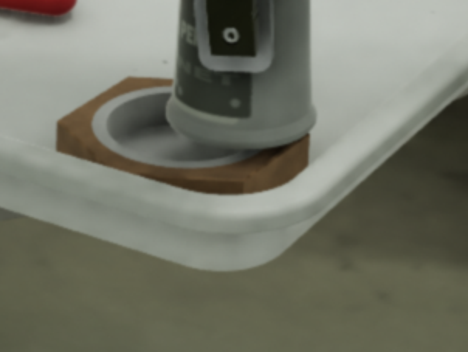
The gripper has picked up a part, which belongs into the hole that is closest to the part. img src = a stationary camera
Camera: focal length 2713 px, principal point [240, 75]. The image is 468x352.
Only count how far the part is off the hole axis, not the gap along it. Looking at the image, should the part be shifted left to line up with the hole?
Yes

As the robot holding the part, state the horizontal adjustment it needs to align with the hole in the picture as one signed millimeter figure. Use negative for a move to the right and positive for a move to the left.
+17 mm

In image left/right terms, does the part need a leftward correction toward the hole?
Yes
